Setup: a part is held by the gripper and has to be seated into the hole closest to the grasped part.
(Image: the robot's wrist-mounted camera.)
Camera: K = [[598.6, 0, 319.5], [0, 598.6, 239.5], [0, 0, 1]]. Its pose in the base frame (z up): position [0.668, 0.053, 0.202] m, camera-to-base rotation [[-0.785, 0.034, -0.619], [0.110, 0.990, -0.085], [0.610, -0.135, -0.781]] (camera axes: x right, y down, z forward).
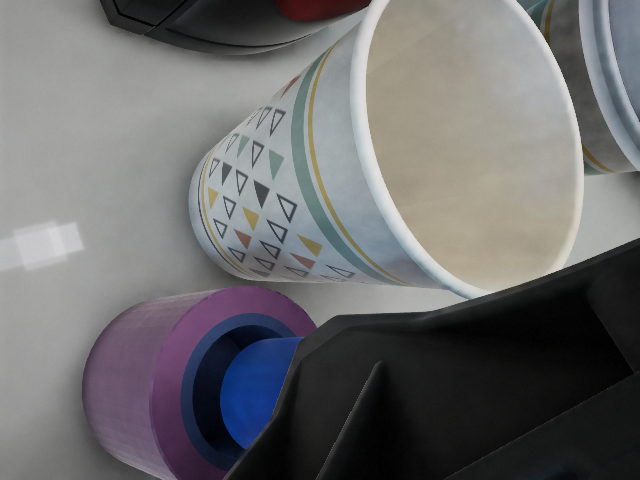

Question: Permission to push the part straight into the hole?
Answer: No. Tilt the part's tail end 3° further from the camera, pivoting on its leading end. Then push it straight in.

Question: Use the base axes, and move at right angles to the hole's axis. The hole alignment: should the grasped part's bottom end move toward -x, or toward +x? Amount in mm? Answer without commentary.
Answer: +x, 1.4 mm

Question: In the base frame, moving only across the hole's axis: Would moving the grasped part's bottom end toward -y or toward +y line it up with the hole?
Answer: -y

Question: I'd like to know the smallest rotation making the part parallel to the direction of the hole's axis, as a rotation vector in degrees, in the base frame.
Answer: [-1, -3, 0]

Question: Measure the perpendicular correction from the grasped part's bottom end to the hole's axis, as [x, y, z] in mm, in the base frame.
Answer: [1.4, -0.9, 0.0]

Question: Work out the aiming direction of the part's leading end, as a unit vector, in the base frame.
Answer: [-0.06, 0.02, -1.00]

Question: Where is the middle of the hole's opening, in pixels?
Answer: (251, 391)

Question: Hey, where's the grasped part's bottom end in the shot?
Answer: (270, 395)

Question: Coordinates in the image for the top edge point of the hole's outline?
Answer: (261, 325)

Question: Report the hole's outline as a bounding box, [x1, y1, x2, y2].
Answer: [192, 325, 303, 460]

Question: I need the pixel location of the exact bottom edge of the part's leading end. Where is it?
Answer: (262, 454)

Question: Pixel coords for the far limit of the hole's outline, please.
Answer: (304, 397)

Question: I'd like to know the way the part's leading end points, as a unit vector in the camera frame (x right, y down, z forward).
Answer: [-0.56, 0.15, 0.81]

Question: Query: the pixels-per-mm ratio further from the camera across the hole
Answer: 3.1

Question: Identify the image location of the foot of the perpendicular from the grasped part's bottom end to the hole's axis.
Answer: (265, 392)

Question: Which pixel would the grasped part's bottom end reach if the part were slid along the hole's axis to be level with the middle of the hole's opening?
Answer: (256, 393)

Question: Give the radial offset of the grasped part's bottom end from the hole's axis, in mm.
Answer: 1.6 mm
